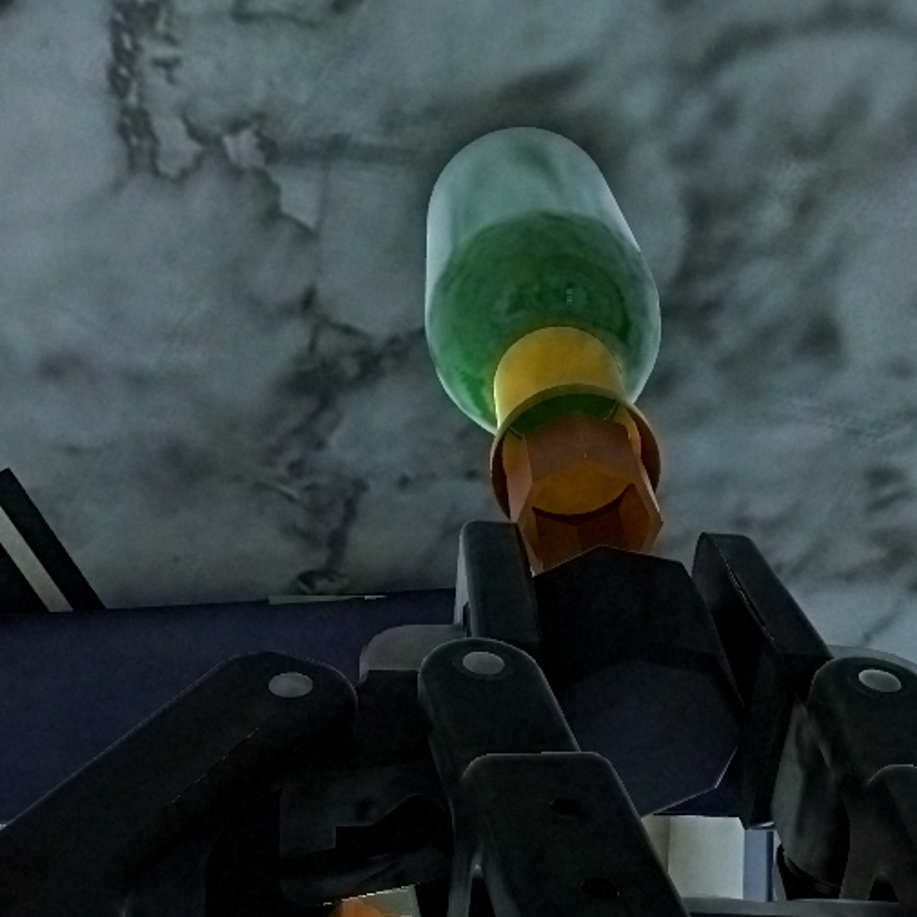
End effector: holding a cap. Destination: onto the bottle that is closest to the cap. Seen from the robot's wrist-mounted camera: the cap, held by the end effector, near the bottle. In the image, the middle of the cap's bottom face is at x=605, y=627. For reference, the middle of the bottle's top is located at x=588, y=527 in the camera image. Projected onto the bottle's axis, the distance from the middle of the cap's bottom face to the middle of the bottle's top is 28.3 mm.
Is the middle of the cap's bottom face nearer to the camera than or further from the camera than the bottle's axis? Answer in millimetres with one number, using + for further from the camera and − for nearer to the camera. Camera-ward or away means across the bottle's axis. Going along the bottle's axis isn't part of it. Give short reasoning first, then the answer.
Leading end at x=605, y=627, bottle at x=588, y=527
Gap along the axis ≈ 28.3 mm
Pushed straight on, it lands at x=582, y=522
Its miss has a component of 6.2 px nearer to the camera
Scale that way ≈ 5.98 px/mm
Offset = 6.2 / 5.98 = 1.0 mm
So: -1.0
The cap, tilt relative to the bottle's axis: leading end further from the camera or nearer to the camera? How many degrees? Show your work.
If it were straight, the cap would be seen about 33° from end-on
It's seen about 38° from end-on
Its rear end leans 38 - 33 = 5° further from the camera, so its leading end points nearer to the camera
So: Nearer, 5 degrees
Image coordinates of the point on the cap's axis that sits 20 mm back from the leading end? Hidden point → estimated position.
x=631, y=732
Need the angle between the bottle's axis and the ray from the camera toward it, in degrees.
29 degrees
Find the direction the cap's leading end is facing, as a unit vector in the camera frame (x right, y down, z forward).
[-0.02, -0.52, 0.85]
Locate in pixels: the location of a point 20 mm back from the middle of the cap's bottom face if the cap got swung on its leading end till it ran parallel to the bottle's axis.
x=626, y=723
